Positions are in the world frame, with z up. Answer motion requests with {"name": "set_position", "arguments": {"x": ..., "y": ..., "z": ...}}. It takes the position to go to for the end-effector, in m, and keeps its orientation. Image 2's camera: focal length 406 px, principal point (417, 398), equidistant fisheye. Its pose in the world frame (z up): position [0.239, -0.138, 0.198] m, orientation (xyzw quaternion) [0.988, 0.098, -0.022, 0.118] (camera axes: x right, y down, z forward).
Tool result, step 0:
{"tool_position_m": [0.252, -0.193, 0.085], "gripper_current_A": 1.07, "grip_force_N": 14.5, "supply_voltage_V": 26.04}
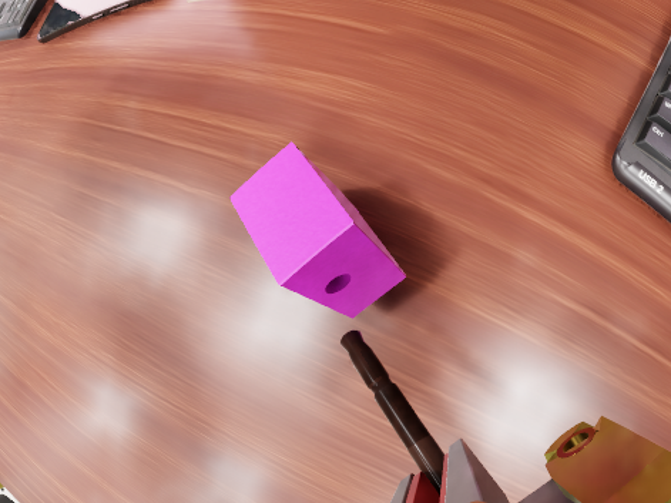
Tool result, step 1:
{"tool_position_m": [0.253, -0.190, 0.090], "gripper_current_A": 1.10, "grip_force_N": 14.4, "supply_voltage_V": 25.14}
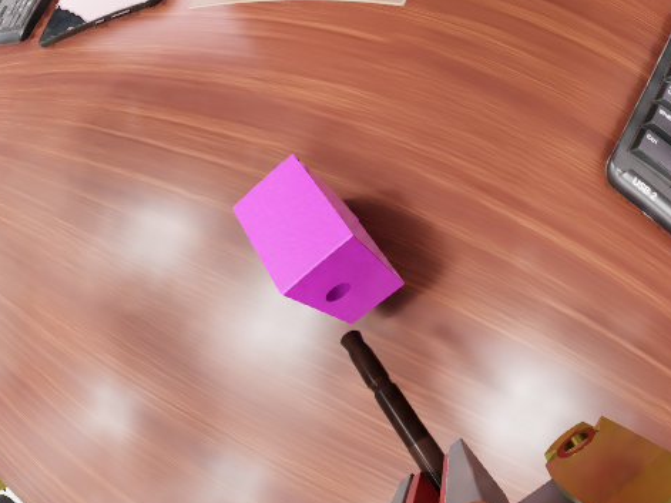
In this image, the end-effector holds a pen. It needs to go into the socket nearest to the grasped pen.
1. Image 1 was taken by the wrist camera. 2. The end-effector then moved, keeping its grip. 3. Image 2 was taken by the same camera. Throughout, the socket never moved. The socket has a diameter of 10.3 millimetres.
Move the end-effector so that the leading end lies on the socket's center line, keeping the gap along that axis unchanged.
{"name": "set_position", "arguments": {"x": 0.257, "y": -0.187, "z": 0.089}}
